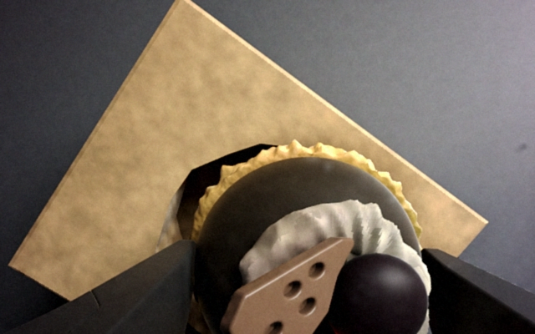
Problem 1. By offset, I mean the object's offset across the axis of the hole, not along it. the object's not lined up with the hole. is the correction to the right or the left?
to the left
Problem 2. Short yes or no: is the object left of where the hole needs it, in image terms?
No
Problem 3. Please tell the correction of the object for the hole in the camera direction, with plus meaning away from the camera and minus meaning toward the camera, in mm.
+1.5 mm
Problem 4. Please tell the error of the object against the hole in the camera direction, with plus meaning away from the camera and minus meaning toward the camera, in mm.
-1.5 mm
